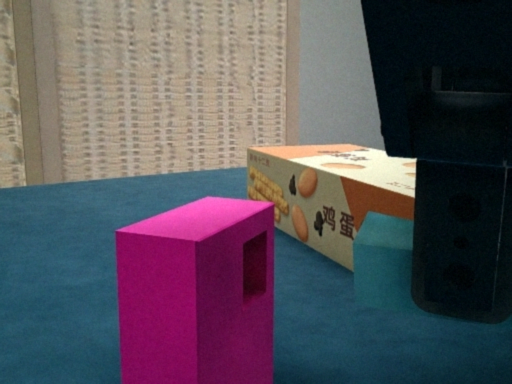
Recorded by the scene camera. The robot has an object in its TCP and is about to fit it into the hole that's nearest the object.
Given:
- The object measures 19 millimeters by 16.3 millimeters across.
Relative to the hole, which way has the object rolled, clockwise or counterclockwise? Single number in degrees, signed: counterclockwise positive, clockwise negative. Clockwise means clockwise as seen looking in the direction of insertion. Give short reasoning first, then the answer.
Across its leading end, its midline runs from (360, 226) to (362, 286)
Matched to the hole, that would run from (363, 222) to (360, 291)
So it's rolled about 18° counterclockwise
Answer: 18
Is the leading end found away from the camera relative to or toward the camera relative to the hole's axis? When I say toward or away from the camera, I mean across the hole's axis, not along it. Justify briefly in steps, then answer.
Leading end at (361, 257), hole at (255, 269)
Gap along the axis ≈ 32.4 mm
Pushed straight in, it lands at (249, 243)
Its miss has a component of 8.7 px toward the camera
Scale that way ≈ 1.34 px/mm
Offset = 8.7 / 1.34 = 6.5 mm
Answer: Toward
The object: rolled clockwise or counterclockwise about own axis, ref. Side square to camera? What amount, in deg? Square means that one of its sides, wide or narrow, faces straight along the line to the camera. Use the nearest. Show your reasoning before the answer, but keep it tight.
Across its leading end, its midline runs from (360, 226) to (362, 286)
Square to the camera, that would run from (366, 221) to (357, 293)
So it's rolled about 35° counterclockwise
Answer: Counterclockwise, 35 degrees
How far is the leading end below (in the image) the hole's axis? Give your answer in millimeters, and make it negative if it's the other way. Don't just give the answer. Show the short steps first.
Leading end at (361, 257), hole at (255, 269)
Gap along the axis ≈ 32.4 mm
Pushed straight in, it lands at (249, 243)
Its miss has a component of 24.6 px up in the image
Scale that way ≈ 3.48 px/mm
Offset = 24.6 / 3.48 = 7.1 mm
Answer: -7.1
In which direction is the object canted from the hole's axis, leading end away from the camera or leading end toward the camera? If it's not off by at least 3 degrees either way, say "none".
none
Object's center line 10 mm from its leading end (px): (400, 262)
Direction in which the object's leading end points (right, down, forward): [-0.91, -0.09, 0.40]
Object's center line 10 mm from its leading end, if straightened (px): (400, 261)
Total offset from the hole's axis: 9.6 mm
